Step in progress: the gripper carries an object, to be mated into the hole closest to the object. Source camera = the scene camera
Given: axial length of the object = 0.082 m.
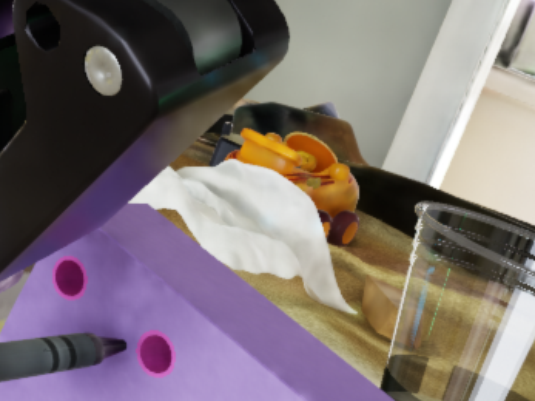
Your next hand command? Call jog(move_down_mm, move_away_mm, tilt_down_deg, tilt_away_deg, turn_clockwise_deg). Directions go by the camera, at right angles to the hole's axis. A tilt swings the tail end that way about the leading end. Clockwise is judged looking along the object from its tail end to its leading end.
jog(3.3, -8.5, -1, -1, 0)
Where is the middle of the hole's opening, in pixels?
[155, 354]
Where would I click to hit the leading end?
[123, 344]
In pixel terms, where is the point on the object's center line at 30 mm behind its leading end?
[36, 358]
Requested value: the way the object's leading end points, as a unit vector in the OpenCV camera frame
[0.55, 0.00, 0.83]
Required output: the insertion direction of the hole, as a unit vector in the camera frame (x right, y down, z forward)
[0.54, 0.02, 0.84]
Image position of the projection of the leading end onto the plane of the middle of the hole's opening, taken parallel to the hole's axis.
[124, 344]
